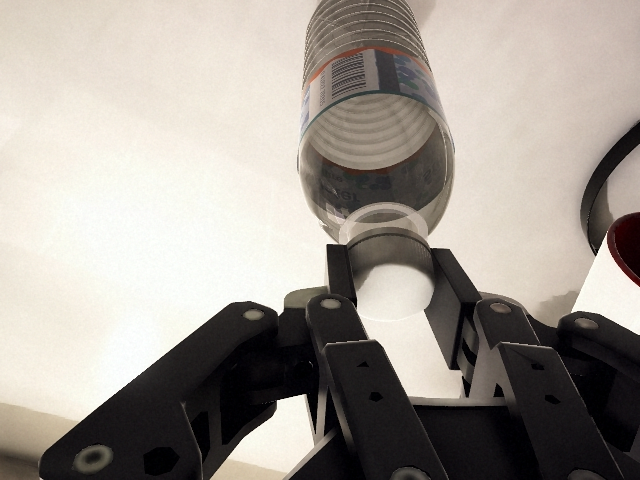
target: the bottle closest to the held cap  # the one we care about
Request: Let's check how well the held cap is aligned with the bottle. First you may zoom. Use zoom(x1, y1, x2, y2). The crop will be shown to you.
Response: zoom(280, 120, 490, 330)
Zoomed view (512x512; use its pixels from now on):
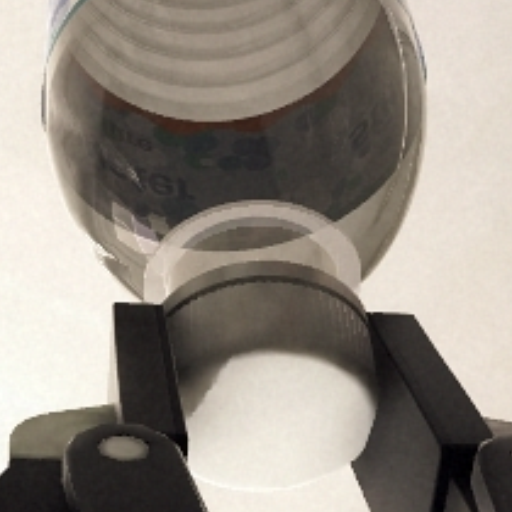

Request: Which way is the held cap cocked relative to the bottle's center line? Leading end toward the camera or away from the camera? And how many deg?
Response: 0 degrees

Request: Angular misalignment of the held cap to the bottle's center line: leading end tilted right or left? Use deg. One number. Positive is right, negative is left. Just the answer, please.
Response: 0

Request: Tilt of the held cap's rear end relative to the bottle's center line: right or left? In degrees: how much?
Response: 0 degrees

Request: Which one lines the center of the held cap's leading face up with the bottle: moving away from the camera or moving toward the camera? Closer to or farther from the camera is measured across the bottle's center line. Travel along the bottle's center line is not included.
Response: away
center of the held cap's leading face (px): (257,341)
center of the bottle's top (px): (252,290)
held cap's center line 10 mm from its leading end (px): (263,396)
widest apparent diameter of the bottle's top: 218 px
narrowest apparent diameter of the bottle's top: 155 px
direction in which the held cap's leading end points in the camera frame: [0.02, -0.69, 0.72]
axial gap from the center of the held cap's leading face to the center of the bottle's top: 15.0 mm
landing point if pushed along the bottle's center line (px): (249,266)
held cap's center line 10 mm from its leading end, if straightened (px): (263,397)
